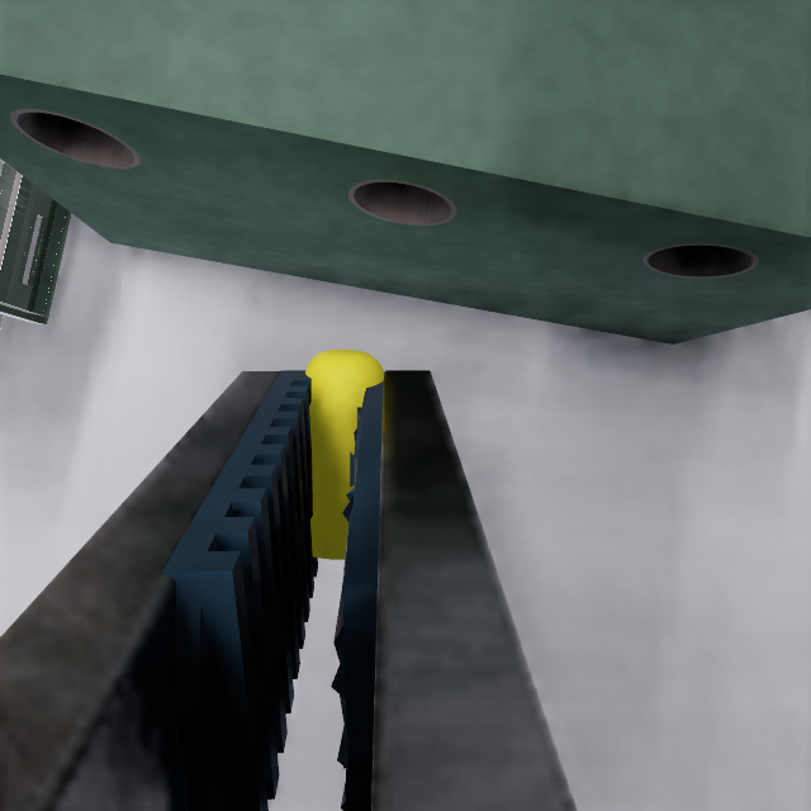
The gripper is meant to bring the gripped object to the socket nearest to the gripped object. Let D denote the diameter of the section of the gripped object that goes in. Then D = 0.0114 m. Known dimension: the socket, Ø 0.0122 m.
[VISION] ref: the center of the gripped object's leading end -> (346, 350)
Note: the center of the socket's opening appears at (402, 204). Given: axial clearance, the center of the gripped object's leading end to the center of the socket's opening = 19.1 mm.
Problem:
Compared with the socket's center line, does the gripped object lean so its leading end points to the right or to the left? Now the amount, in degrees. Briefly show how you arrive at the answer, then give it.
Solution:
Leading end at (346, 350)
20 mm back along its center line: (340, 507)
If it were straight, that would be at (318, 514)
The difference has a component of 19.5 px to the right
At about 8.18 px/mm, that's 19.5 / 8.18 = 2.4 mm
Its tail end leans asin(2.4 / 20) = 7° that way, so its leading end points to the left
=> 7 degrees left
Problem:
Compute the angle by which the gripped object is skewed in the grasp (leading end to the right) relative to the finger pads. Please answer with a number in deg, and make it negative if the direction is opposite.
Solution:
3
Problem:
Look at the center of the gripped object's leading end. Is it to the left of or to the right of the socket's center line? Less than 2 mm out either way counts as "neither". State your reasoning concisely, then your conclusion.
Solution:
Leading end at (346, 350), socket at (402, 204)
Gap along the axis ≈ 19.1 mm
Pushed straight in, it lands at (371, 197)
Its miss has a component of 31.9 px to the left
Scale that way ≈ 8.16 px/mm
Offset = 31.9 / 8.16 = 3.9 mm
=> Left
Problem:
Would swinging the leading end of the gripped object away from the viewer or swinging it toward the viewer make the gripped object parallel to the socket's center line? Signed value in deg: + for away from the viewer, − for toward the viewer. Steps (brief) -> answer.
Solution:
If it were straight, the gripped object would be seen about 83° from end-on
It's seen about 95° from end-on
Its tail end leans 95 - 83 = 12° away from the viewer, so its leading end points toward the viewer
=> 12
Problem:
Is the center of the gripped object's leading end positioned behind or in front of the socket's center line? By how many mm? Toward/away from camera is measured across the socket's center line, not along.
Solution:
0.5 mm in front
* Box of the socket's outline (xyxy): [353, 182, 451, 223]
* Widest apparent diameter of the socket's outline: 99 px
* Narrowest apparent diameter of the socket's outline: 38 px
